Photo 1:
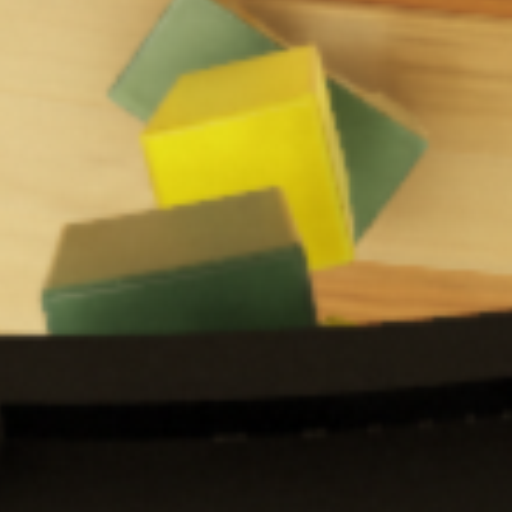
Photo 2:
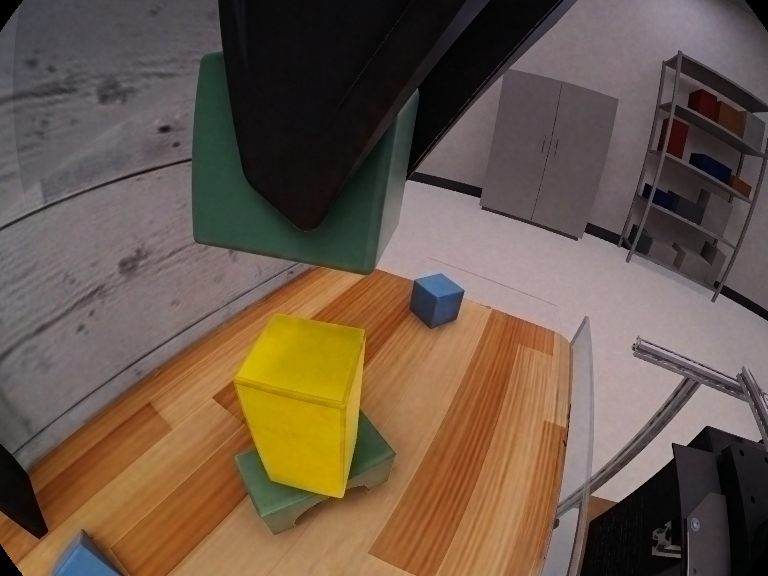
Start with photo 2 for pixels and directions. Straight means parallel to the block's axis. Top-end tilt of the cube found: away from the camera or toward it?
The top end is tilted 6° away from the camera.
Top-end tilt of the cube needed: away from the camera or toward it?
The top end needs tilting 6° toward the camera.
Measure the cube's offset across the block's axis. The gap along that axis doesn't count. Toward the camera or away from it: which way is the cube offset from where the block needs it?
Toward
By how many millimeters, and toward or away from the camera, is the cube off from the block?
7.4 mm toward the camera.
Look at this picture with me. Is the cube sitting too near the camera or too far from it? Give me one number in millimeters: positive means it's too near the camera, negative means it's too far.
+7.4 mm
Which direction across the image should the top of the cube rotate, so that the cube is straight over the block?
Left
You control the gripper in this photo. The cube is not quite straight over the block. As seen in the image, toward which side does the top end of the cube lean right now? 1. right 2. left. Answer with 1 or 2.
1
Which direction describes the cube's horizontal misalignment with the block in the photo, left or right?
Right
